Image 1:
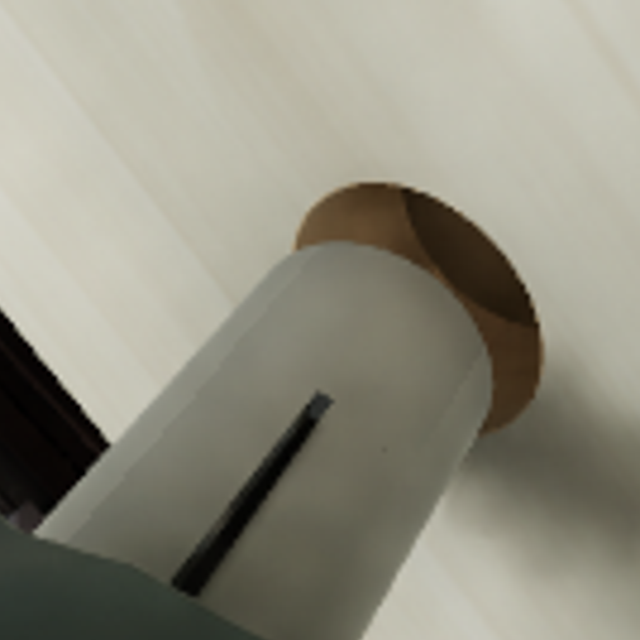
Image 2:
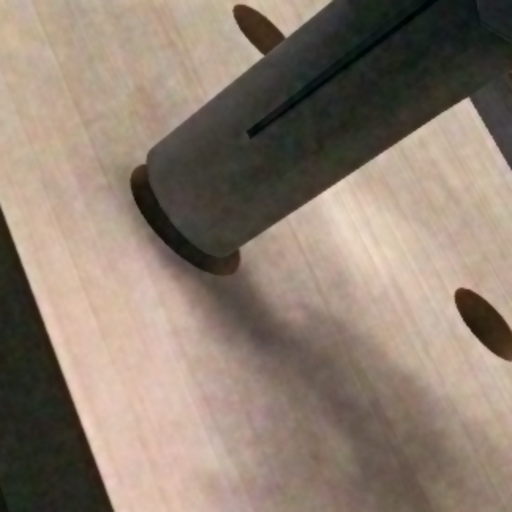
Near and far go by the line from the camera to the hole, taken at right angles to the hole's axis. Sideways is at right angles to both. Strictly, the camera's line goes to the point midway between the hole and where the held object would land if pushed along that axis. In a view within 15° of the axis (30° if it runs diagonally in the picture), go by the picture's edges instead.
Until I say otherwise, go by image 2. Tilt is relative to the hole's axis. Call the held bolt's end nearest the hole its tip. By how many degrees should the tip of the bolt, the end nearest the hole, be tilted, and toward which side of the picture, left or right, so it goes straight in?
8° to the right
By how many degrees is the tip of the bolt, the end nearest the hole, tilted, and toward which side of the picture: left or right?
8° to the left
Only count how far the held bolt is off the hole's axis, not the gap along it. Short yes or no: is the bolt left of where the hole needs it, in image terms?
Yes
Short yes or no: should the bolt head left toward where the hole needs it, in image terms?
No
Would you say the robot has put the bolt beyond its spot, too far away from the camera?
No
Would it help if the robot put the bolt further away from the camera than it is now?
Yes
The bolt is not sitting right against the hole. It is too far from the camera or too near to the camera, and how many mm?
Too near to the camera, by 1.7 mm.
